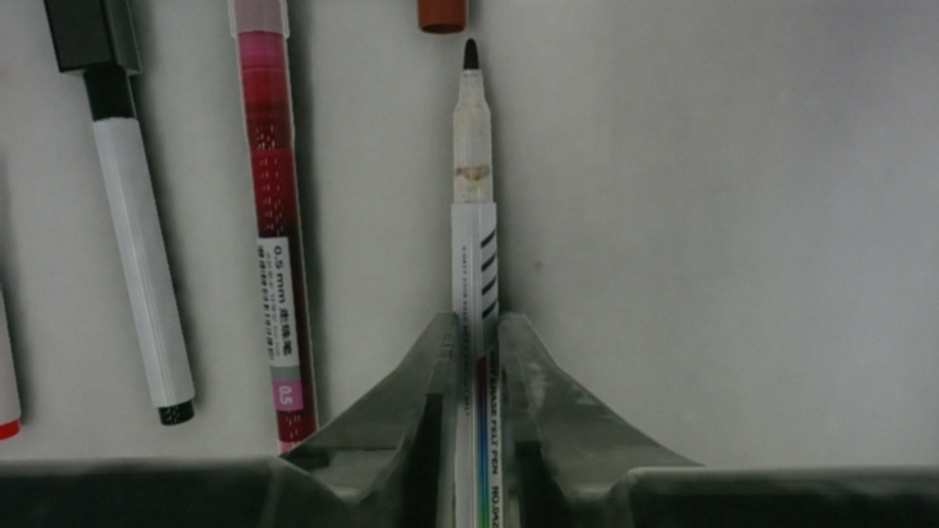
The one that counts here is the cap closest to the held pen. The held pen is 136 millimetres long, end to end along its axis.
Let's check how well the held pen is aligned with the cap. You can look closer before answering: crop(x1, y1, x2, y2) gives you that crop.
crop(380, 0, 580, 200)
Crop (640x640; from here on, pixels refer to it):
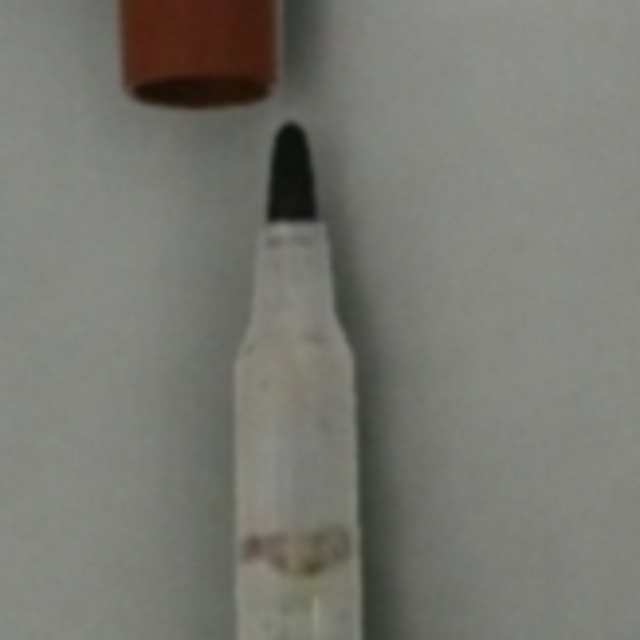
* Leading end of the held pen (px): [290, 123]
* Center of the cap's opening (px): [201, 92]
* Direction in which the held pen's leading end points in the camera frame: [-0.02, -1.00, -0.07]
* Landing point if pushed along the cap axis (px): [290, 99]

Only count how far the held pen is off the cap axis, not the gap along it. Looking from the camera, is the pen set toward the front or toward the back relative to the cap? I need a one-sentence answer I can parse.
It is set toward the back.

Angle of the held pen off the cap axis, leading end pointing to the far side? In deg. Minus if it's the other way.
4

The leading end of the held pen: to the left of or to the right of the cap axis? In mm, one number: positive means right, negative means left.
6

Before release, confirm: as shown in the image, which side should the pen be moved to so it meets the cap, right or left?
Left
